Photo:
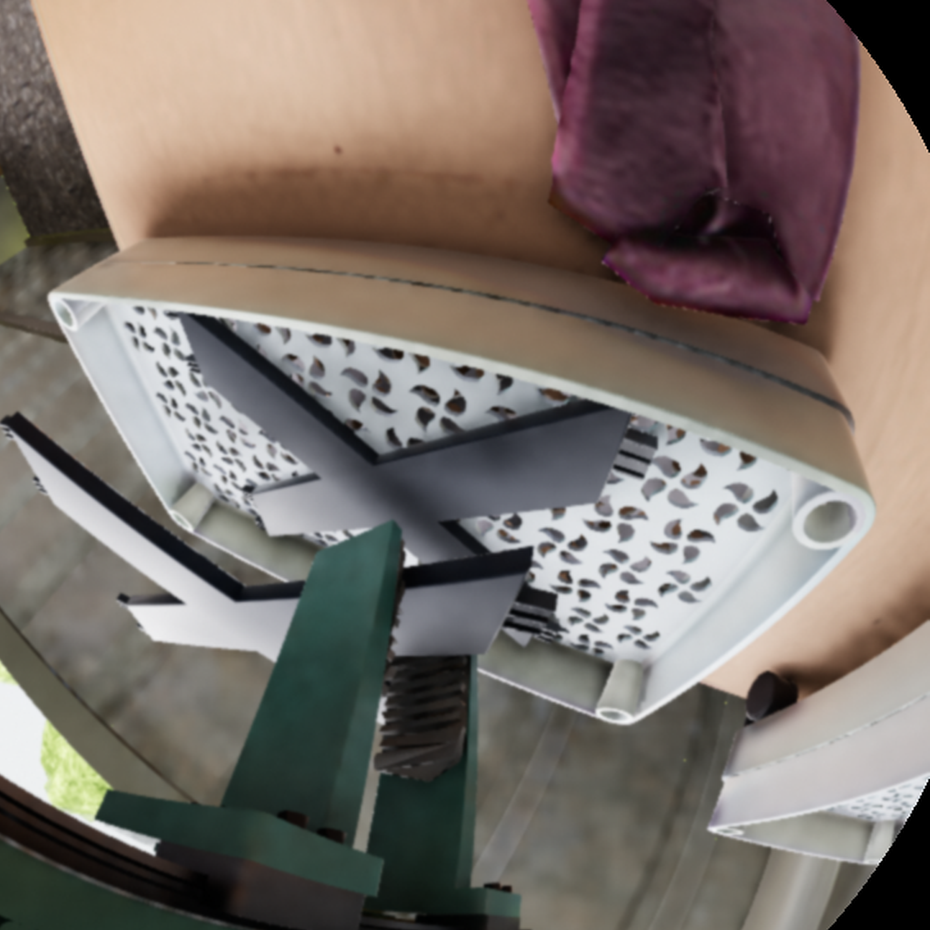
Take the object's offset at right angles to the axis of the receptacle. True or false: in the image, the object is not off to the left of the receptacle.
False
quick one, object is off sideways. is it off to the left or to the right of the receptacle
to the left
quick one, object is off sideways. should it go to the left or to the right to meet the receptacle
to the right
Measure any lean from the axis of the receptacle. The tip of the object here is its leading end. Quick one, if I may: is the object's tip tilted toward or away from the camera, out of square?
Away
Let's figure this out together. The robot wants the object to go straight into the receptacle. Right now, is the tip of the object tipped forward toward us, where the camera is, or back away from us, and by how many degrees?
Back away from us, 8.7 degrees.
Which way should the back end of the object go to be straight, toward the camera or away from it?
Away from the camera, by 8.7°.
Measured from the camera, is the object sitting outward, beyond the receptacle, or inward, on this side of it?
Outward
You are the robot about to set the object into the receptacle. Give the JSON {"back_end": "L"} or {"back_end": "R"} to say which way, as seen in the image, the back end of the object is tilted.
{"back_end": "R"}
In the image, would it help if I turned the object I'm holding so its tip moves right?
Yes
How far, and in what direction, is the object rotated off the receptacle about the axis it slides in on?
3.3 degrees clockwise
